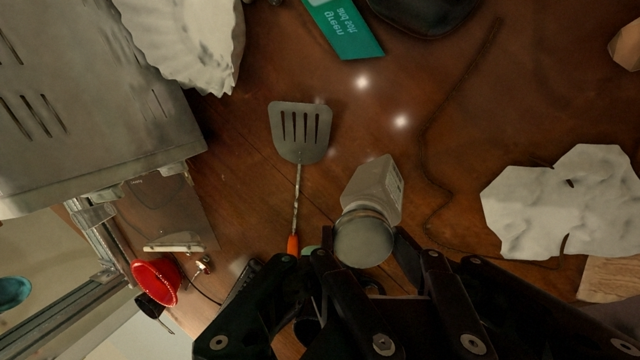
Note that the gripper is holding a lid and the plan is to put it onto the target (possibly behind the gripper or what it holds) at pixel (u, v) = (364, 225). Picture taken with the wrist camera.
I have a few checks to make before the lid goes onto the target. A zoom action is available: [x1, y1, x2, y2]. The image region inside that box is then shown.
[310, 190, 410, 290]
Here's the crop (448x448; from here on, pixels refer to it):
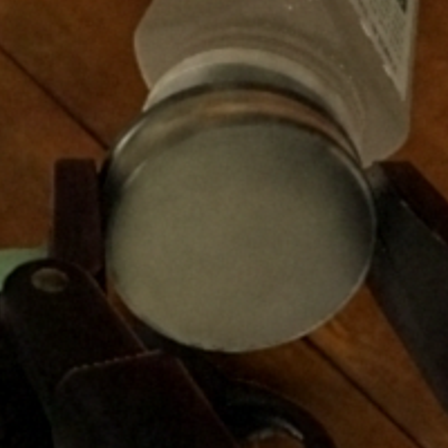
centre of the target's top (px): [243, 159]
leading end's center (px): [228, 200]
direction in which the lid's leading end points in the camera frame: [0.01, -0.32, 0.95]
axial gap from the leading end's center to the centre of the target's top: 11.6 mm
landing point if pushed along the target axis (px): [241, 159]

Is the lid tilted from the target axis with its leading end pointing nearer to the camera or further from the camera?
further

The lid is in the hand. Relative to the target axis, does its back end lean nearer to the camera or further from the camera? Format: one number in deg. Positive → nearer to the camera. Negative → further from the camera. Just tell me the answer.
10

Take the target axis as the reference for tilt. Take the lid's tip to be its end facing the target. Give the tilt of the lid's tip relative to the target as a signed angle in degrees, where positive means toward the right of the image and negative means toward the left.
-19°

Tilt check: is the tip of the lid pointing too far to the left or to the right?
left
